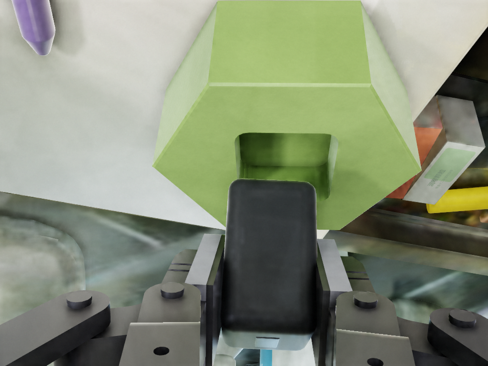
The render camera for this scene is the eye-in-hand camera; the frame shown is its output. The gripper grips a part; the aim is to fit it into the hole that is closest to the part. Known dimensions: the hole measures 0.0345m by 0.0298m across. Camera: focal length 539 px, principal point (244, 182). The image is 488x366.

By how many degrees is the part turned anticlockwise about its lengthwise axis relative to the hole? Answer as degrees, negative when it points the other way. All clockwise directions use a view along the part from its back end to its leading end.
-3

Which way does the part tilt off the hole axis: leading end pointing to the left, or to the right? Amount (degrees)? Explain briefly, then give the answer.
Leading end at (270, 197)
30 mm back along its center line: (267, 297)
If it were straight, that would be at (268, 292)
The difference has a component of 0.8 px to the left
At about 3.75 px/mm, that's 0.8 / 3.75 = 0.2 mm
Its back end leans asin(0.2 / 30) = 0° that way
Answer: 0°

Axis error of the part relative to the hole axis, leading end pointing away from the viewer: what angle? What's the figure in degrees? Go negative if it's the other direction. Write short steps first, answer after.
If it were straight, the part would be seen about 56° from end-on
It's seen about 64° from end-on
Its back end leans 64 - 56 = 8° away from the viewer, so its leading end points toward the viewer
Answer: -8

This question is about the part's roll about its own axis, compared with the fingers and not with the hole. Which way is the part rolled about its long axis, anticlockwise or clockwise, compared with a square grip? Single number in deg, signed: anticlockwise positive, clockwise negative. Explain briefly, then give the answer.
Across its leading end, its midline runs from (231, 196) to (308, 199)
Square in the fingers, that would run from (231, 196) to (309, 199)
So it's rolled about 2° clockwise
Answer: -2
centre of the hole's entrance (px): (285, 170)
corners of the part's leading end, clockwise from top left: (231, 174), (314, 178), (303, 218), (232, 214)
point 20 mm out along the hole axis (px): (284, 225)
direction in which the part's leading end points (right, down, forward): [0.05, -0.89, 0.46]
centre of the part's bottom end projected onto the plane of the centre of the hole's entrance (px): (270, 169)
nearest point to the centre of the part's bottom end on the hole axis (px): (284, 198)
